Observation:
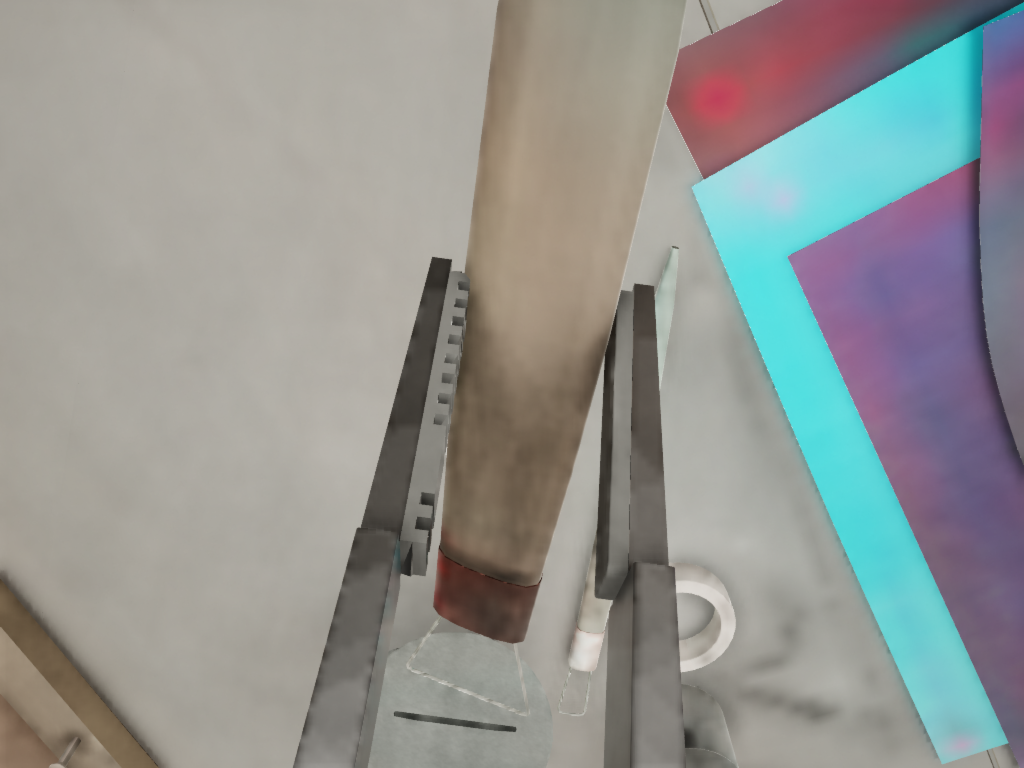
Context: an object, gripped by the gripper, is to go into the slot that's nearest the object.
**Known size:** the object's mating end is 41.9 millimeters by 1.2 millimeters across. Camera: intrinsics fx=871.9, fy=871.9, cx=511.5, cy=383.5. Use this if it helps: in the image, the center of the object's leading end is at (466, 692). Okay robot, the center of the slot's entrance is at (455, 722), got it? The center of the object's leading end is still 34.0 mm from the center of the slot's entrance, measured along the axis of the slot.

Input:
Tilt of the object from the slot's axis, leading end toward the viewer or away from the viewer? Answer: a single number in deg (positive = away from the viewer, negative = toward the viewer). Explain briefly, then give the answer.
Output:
If it were straight, the object would be seen about 25° from end-on
It's seen about 24° from end-on
Its back end leans 25 - 24 = 1° toward the viewer, so its leading end points away from the viewer
Answer: 1

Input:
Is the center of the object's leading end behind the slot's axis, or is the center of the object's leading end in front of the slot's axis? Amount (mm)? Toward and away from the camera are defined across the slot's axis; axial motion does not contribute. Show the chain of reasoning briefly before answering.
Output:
Leading end at (466, 692), slot at (455, 722)
Gap along the axis ≈ 34.0 mm
Pushed straight in, it lands at (458, 735)
Its miss has a component of 12.4 px toward the viewer
Scale that way ≈ 2.88 px/mm
Offset = 12.4 / 2.88 = 4.3 mm
Answer: in front, 4.3 mm

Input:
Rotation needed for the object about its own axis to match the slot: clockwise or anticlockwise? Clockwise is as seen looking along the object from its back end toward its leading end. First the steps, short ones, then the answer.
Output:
Across its leading end, its midline runs from (407, 668) to (527, 716)
Matched to the slot, that would run from (402, 684) to (530, 700)
So it's rolled about 15° clockwise
Answer: anticlockwise

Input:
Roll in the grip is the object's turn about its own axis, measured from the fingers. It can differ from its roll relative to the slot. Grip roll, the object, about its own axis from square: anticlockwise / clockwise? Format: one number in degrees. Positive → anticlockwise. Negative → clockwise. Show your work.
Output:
Across its leading end, its midline runs from (407, 668) to (527, 716)
Square in the fingers, that would run from (402, 683) to (530, 700)
So it's rolled about 15° clockwise
Answer: -15

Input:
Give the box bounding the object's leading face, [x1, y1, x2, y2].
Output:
[406, 667, 527, 718]
